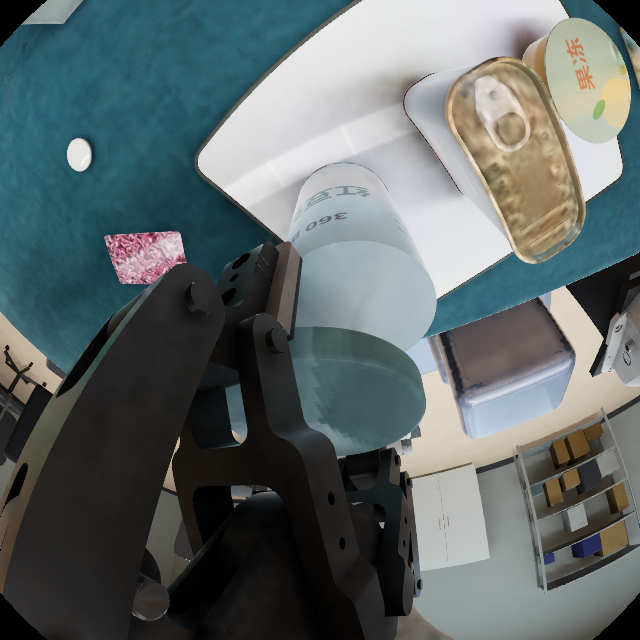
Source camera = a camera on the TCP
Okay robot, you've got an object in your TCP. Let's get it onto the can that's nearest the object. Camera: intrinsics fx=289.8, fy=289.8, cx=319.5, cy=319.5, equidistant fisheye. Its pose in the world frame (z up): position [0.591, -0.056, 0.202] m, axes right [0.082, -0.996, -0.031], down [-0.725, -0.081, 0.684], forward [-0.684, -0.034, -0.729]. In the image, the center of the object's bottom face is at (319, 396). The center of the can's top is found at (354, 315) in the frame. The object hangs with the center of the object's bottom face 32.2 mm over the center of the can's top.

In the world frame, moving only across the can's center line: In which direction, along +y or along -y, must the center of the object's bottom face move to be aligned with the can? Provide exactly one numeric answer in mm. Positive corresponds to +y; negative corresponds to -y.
-12.0
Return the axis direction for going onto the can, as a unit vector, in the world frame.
[0.00, 0.00, -1.00]
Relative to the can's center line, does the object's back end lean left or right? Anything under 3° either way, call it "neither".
neither
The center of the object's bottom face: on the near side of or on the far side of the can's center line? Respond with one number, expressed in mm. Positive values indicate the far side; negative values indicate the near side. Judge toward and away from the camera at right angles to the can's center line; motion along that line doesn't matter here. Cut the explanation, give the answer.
+5.9
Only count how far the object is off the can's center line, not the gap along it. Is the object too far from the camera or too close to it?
Too far from the camera, by 5.9 mm.
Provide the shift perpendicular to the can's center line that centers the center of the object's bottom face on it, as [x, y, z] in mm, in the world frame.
[7.6, -12.0, 0.0]
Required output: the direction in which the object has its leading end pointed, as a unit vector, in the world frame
[0.01, 0.00, -1.00]
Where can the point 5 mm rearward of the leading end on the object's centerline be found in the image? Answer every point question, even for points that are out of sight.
(319, 409)
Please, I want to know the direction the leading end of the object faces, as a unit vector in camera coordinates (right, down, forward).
[0.03, -0.69, 0.72]
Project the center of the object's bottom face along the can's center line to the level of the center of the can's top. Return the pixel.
(322, 327)
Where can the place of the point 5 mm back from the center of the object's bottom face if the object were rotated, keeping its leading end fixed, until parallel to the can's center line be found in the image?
(319, 409)
